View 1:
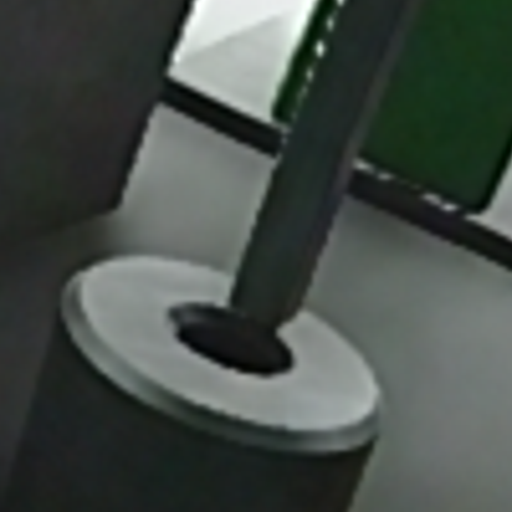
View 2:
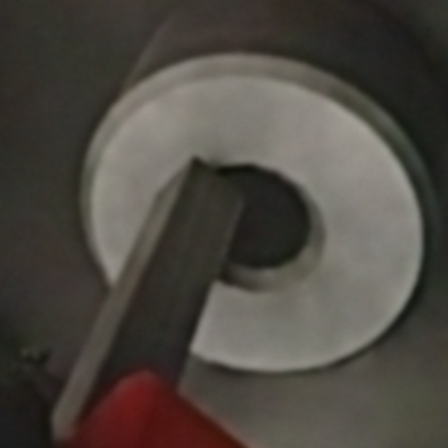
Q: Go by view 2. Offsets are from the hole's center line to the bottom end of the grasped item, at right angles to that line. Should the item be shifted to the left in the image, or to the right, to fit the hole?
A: It should be shifted to the right.
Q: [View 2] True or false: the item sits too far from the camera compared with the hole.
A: False
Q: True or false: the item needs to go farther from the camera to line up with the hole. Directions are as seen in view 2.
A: True
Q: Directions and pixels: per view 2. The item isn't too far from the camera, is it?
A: No, it isn't.
